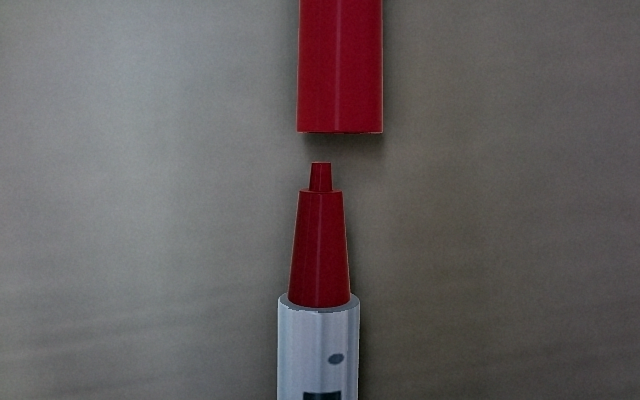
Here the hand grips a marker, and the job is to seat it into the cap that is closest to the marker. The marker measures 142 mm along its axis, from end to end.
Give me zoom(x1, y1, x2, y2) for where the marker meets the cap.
zoom(240, 50, 490, 300)
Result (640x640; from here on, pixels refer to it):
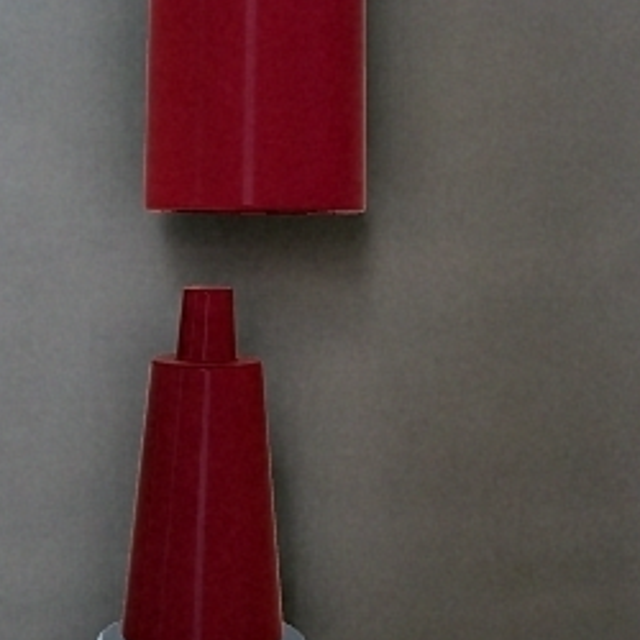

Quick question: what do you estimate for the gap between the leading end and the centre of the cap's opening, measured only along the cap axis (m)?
0.0055

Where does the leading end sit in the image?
[207, 287]

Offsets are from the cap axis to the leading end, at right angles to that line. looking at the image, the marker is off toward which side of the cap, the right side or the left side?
the left side

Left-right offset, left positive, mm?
3.3 mm

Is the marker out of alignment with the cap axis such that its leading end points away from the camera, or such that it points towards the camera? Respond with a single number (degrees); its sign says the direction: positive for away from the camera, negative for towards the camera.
-3

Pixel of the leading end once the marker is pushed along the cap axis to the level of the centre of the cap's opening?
[208, 209]

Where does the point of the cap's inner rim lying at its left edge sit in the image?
[159, 211]

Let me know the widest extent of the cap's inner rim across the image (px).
190

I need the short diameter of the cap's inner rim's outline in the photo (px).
4

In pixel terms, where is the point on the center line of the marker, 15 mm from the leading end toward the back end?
[204, 494]

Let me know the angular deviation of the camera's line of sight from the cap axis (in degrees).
89

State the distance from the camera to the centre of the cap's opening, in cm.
12.4 cm

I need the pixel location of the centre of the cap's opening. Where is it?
[254, 211]

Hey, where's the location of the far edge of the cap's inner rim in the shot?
[253, 213]

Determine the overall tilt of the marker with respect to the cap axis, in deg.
3
